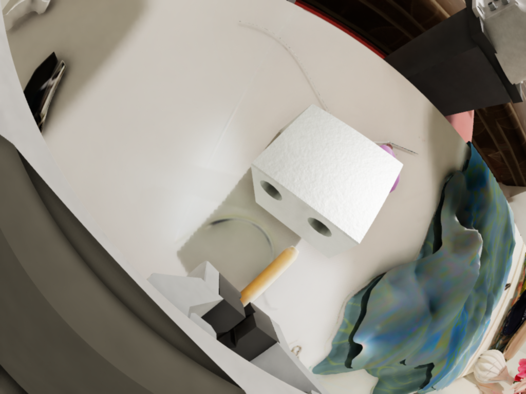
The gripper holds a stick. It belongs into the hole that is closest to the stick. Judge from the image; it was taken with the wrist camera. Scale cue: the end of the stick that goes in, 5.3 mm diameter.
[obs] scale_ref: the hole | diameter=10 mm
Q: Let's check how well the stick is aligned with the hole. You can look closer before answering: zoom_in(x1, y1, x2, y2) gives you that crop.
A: zoom_in(220, 200, 350, 330)
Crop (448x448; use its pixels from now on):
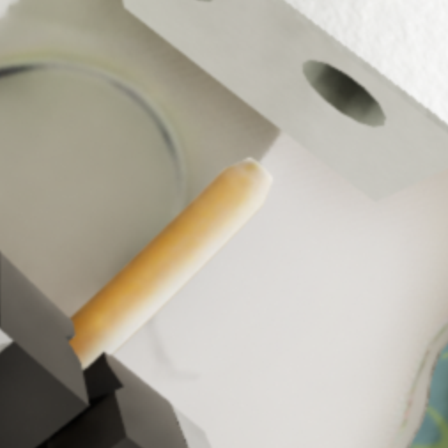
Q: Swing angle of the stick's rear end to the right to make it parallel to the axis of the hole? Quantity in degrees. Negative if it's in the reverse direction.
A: +5.3
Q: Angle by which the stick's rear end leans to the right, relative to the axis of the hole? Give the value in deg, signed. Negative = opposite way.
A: -5.3
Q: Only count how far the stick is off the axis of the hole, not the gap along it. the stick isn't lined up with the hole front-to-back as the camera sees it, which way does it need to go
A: forward, toward the camera
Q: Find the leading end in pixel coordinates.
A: [260, 169]
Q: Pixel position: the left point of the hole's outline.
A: [302, 63]
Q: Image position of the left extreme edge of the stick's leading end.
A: [244, 153]
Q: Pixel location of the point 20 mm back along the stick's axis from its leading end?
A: [109, 319]
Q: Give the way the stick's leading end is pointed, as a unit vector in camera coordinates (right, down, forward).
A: [0.71, -0.66, 0.26]
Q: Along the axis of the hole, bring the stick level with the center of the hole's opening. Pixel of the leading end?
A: [324, 87]
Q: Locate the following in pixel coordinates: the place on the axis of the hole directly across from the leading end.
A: [279, 178]
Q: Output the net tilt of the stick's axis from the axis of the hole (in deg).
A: 5.3°
